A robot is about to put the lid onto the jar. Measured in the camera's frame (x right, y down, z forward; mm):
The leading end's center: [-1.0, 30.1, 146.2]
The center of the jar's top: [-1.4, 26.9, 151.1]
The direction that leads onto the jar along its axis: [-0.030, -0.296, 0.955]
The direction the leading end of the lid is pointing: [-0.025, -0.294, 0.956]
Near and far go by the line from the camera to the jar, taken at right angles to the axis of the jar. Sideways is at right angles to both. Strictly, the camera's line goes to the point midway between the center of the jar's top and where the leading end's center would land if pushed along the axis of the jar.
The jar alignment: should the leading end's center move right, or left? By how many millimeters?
Left, 0.2 mm
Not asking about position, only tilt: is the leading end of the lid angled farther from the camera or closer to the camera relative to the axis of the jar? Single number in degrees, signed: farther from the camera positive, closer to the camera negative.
0
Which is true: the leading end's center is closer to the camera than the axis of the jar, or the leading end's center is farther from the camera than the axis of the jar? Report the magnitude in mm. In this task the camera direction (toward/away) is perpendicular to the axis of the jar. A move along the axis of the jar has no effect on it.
Farther, 1.6 mm
